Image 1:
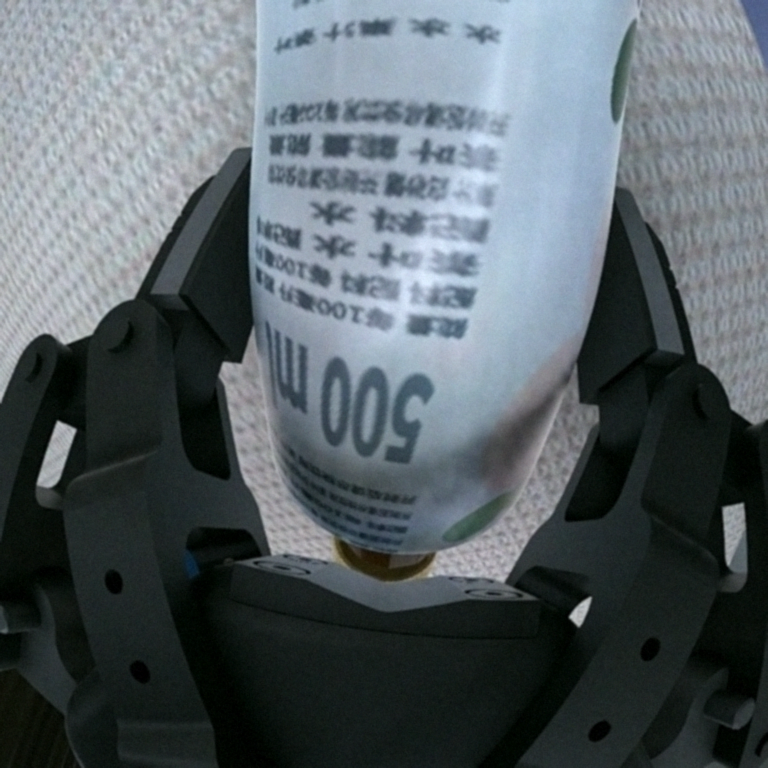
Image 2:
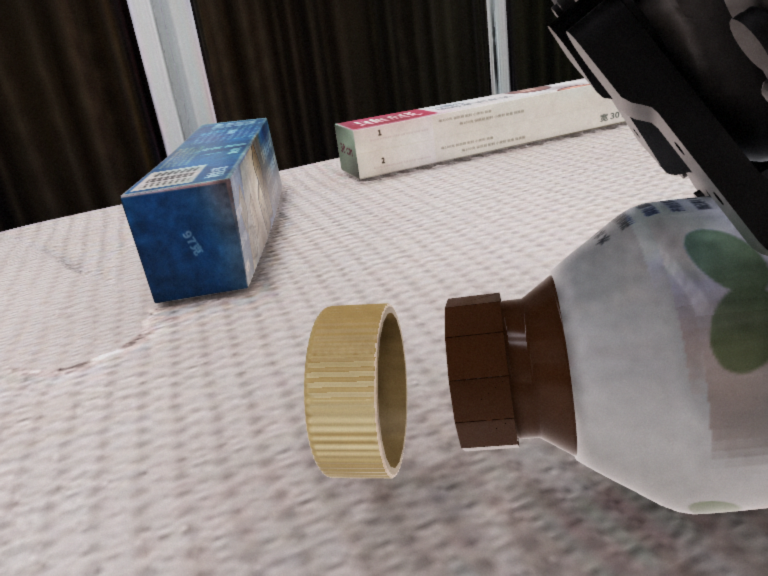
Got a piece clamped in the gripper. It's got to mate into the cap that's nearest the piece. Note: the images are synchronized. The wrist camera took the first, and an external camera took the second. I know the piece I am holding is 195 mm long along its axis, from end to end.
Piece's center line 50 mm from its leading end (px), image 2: (706, 349)
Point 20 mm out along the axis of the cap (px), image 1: (392, 501)
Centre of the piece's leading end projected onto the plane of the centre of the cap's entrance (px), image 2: (391, 375)
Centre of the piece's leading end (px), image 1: (391, 522)

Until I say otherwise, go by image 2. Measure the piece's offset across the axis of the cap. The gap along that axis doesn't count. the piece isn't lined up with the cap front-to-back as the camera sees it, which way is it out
forward, toward the camera

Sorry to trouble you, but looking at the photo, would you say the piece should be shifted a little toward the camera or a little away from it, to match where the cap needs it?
away

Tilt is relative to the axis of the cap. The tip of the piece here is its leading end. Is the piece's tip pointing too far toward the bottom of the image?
Yes
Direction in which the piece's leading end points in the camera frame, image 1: [-0.05, 0.78, 0.62]
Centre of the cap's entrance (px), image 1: (386, 535)
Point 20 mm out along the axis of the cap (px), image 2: (484, 387)
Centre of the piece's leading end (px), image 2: (456, 374)

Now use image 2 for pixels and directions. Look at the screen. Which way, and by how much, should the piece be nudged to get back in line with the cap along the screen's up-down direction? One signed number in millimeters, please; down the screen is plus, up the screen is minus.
+2.9 mm

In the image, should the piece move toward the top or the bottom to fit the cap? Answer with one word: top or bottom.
bottom
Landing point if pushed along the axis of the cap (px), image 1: (387, 544)
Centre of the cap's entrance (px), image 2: (393, 389)
